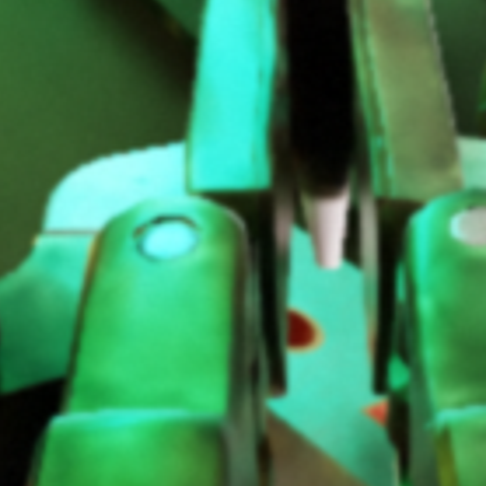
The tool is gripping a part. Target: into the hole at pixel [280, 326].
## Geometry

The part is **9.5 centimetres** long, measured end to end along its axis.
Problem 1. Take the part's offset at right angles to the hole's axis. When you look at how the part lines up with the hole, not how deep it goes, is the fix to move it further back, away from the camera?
Yes
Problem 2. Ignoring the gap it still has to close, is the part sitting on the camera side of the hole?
Yes
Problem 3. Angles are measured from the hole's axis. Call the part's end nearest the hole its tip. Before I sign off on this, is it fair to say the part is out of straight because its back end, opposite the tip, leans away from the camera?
Yes
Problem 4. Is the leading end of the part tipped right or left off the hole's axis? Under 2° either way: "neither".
right
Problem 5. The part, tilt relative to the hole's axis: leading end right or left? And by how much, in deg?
right, 12°
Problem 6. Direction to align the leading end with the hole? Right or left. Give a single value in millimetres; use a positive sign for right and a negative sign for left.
-3.8
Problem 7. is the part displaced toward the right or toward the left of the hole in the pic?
toward the right
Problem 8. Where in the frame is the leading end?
(327, 266)
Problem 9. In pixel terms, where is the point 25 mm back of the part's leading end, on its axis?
(315, 33)
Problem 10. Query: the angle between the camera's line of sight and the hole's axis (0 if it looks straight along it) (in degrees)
58°
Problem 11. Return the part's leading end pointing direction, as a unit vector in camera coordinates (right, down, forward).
[0.06, 0.91, 0.40]
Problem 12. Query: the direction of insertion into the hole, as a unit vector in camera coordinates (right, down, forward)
[-0.14, 0.86, 0.49]
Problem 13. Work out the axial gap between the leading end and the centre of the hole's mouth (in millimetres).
12.8 mm
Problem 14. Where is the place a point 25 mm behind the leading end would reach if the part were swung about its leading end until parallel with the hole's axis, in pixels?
(369, 44)
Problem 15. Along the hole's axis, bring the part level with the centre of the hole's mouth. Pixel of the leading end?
(308, 368)
